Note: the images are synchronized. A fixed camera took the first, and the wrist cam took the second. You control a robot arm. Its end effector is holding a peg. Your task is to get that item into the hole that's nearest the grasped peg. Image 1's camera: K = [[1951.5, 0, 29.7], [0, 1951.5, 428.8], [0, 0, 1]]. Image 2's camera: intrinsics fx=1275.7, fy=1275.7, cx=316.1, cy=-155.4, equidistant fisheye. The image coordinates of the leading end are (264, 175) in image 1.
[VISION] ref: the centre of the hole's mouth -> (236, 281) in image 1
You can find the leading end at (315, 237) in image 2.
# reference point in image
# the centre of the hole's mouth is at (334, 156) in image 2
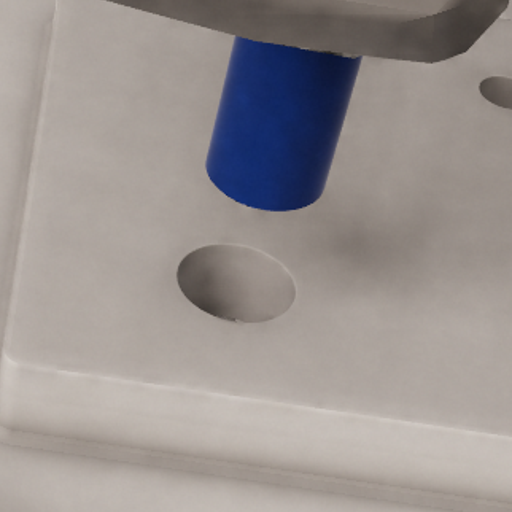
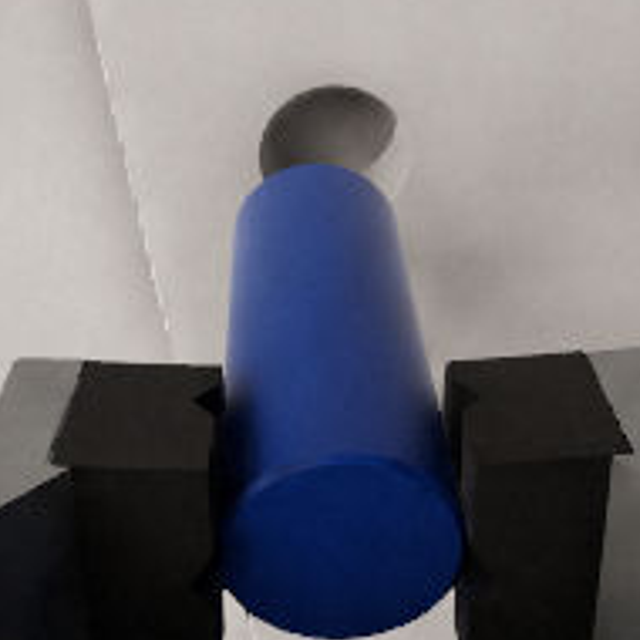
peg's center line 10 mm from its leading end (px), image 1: (280, 114)
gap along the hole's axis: 21.0 mm
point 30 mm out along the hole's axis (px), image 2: (351, 274)
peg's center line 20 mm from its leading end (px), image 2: (324, 337)
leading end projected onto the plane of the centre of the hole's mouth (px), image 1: (235, 294)
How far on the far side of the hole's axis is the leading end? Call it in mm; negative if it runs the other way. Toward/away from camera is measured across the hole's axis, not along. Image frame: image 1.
-2.9
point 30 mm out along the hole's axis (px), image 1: (279, 107)
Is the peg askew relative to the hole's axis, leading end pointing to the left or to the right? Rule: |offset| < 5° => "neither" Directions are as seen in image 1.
neither
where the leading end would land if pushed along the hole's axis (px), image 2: (309, 160)
